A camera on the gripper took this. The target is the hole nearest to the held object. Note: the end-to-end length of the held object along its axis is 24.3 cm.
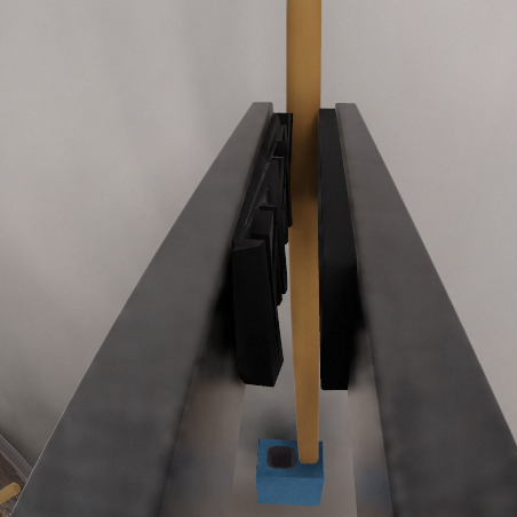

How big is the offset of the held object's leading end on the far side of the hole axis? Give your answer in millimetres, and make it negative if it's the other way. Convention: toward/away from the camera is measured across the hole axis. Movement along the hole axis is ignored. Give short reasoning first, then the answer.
Leading end at (308, 456), hole at (281, 457)
Gap along the axis ≈ 1.3 mm
Pushed straight in, it lands at (308, 458)
Its miss has a component of 0.6 px to the far side
Scale that way ≈ 2.2 px/mm
Offset = 0.6 / 2.2 = 0.3 mm
Answer: 0.3
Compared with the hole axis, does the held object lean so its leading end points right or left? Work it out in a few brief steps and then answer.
Leading end at (308, 456)
50 mm back along its center line: (306, 379)
If it were straight, that would be at (317, 369)
The difference has a component of 10.7 px left
At about 3.55 px/mm, that's 10.7 / 3.55 = 3.0 mm
Its back end leans asin(3.0 / 50) = 3° that way, so its leading end points right
Answer: right
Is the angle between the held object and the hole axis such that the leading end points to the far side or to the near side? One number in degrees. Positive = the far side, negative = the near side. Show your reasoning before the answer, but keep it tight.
If it were straight, the held object would be seen about 31° from end-on
It's seen about 27° from end-on
Its back end leans 31 - 27 = 4° to the near side, so its leading end points to the far side
Answer: 4
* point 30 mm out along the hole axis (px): (282, 410)
